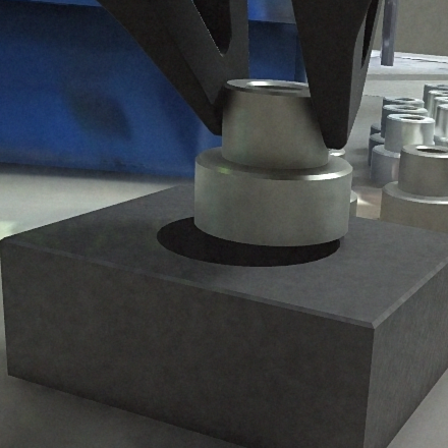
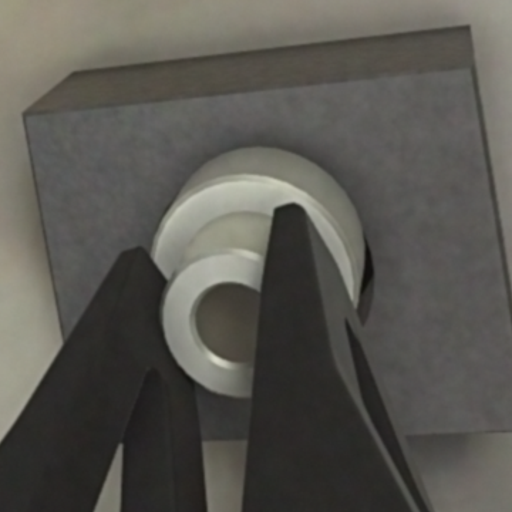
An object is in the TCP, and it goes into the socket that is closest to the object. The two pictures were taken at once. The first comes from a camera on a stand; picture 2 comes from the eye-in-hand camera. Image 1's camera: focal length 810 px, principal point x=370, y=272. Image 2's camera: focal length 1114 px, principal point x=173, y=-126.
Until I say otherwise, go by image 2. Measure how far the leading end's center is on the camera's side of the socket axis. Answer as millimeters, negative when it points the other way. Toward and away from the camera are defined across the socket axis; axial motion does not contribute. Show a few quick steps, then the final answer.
Image 2: leading end at x=265, y=243, socket at x=260, y=271
Image 1: leading end at x=272, y=223, socket at x=249, y=237
Let g be the gap along the axis, d the offset away from image 2's camera, and s the offset to the right in image 2
s ≈ -0.8 mm
In image 2 it looks -3.9 mm out along the axis: 0.44 g + 0.9 d = -3.9
In image 1 it looks 2.9 mm out along the axis: 0.96 g - 0.15 d - 0.25 s = 2.9
Solving: g = 2.0 mm, d = -5.3 mm
Answer: 5.3
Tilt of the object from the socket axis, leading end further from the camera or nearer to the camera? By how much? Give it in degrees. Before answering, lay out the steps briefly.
If it were straight, the object would be seen about 25° from end-on
It's seen about 25° from end-on
Its tail end leans 25 - 25 = 0°
Answer: 0°
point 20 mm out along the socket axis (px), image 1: x=254, y=131
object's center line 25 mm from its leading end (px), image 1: x=278, y=91
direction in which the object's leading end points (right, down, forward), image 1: [-0.08, 0.94, 0.32]
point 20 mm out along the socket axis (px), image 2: x=237, y=335
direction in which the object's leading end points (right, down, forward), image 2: [0.23, -0.08, 0.97]
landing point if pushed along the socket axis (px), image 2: x=267, y=237
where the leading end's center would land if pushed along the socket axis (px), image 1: x=271, y=233
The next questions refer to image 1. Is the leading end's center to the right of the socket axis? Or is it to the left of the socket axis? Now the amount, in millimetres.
right, 4.1 mm
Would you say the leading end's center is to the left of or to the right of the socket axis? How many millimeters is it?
right, 4.1 mm
